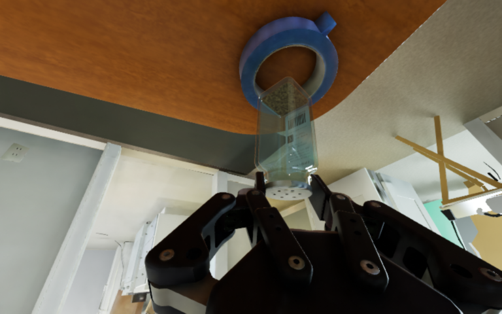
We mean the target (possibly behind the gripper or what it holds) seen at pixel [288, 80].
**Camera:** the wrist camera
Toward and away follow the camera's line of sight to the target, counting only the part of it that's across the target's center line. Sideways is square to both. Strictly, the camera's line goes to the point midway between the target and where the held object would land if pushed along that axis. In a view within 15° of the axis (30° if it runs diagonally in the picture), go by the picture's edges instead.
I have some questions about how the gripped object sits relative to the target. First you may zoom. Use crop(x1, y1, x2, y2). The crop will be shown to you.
crop(180, 10, 410, 240)
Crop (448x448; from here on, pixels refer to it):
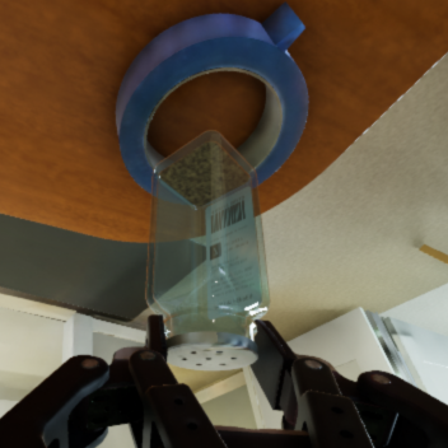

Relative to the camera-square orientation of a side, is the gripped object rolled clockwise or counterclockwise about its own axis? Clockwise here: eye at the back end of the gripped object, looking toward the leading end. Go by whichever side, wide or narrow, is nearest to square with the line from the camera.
counterclockwise

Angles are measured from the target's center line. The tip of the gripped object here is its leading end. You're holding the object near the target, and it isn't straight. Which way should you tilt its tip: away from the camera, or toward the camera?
away

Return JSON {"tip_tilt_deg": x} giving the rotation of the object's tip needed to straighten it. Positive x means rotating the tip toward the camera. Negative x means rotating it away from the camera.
{"tip_tilt_deg": -3}

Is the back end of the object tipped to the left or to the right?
left

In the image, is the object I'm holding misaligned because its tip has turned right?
Yes

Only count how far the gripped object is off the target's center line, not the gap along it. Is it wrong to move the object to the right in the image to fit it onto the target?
No
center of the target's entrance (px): [212, 138]
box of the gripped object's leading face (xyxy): [150, 123, 258, 204]
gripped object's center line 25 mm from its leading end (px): [204, 205]
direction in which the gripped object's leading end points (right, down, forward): [0.06, -0.89, 0.45]
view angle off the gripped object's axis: 45 degrees
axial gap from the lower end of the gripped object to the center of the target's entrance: 26.6 mm
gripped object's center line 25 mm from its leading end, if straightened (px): [212, 201]
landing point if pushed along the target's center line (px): [195, 139]
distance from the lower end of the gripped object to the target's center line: 9.5 mm
